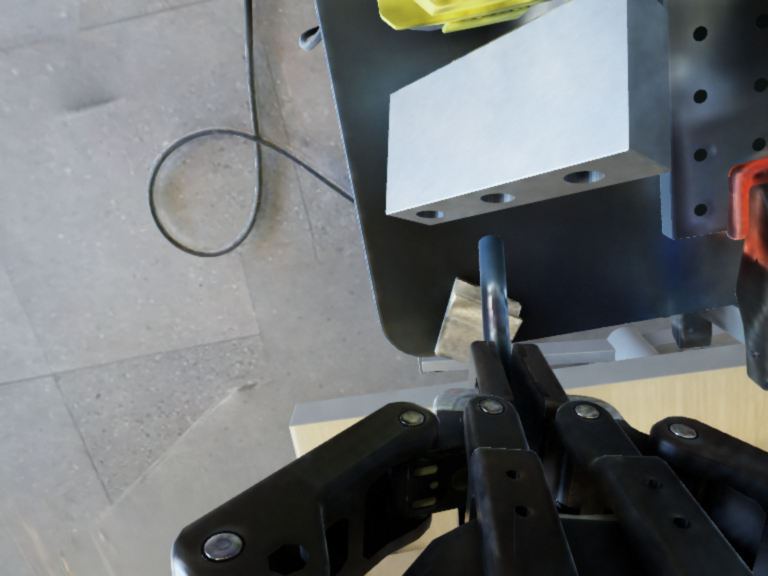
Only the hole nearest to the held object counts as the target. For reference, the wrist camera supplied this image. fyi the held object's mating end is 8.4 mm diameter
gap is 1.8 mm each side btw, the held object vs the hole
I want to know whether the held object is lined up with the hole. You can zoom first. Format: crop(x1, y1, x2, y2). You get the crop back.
crop(390, 170, 580, 360)
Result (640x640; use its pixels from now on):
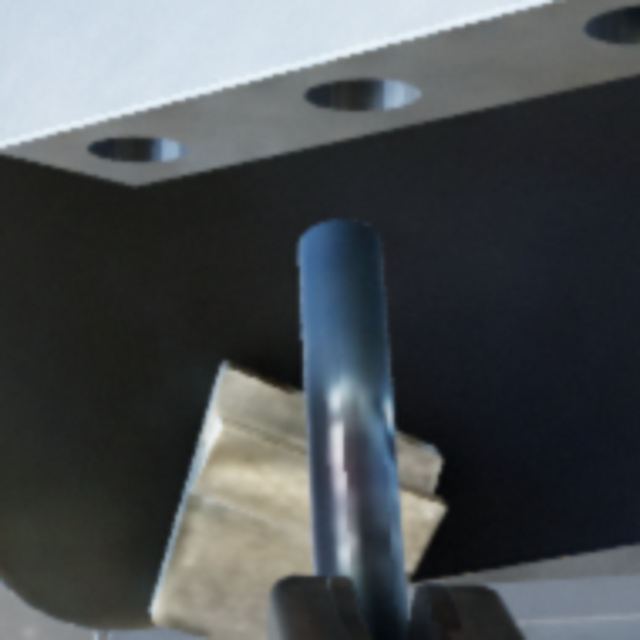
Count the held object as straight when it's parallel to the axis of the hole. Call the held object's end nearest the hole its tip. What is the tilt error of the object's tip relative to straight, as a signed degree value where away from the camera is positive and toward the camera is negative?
+25°
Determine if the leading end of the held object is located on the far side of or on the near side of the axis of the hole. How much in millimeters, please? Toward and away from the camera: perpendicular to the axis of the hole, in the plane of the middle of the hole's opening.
near side, 2 mm
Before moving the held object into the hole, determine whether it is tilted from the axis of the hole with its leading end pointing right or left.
left
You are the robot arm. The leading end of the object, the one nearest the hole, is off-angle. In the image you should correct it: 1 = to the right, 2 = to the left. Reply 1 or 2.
1
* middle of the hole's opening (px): (361, 95)
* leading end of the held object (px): (339, 242)
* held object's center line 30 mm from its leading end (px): (354, 495)
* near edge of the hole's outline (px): (362, 78)
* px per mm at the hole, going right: 9.7
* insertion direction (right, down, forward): [0.04, -0.99, 0.12]
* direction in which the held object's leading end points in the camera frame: [0.05, -0.85, 0.53]
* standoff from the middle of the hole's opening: 16 mm
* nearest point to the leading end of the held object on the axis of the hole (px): (359, 245)
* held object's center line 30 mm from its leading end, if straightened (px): (335, 532)
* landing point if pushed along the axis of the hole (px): (341, 91)
